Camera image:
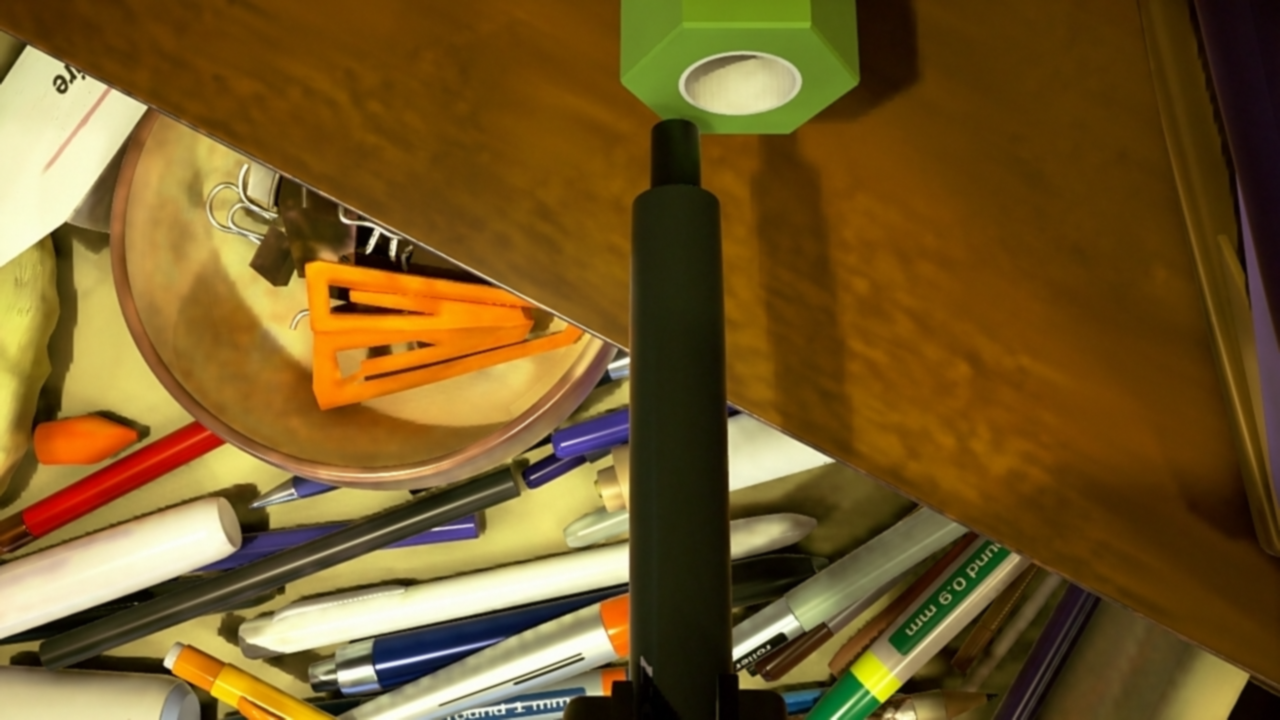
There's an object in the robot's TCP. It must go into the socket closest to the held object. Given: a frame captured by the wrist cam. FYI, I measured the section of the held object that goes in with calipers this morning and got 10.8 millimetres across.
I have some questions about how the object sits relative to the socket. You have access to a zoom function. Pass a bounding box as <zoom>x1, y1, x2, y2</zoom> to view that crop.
<zoom>490, 0, 1000, 510</zoom>
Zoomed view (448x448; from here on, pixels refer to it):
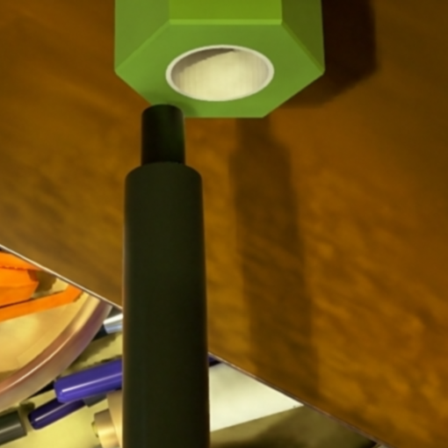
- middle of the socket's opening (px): (219, 74)
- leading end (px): (162, 114)
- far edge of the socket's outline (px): (219, 98)
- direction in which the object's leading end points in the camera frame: [0.00, -0.93, 0.37]
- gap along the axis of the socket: 3 mm
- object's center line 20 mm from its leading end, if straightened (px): (163, 250)
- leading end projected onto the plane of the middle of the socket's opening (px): (162, 93)
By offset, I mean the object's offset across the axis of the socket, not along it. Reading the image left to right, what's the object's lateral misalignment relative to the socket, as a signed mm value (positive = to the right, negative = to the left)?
-8 mm
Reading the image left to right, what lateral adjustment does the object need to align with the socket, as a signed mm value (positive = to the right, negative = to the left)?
+8 mm
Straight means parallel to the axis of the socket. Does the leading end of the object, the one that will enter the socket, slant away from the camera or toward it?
away
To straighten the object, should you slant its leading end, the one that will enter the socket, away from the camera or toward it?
toward
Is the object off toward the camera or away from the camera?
away from the camera
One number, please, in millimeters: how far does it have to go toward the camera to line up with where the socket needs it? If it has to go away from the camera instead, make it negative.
+5 mm
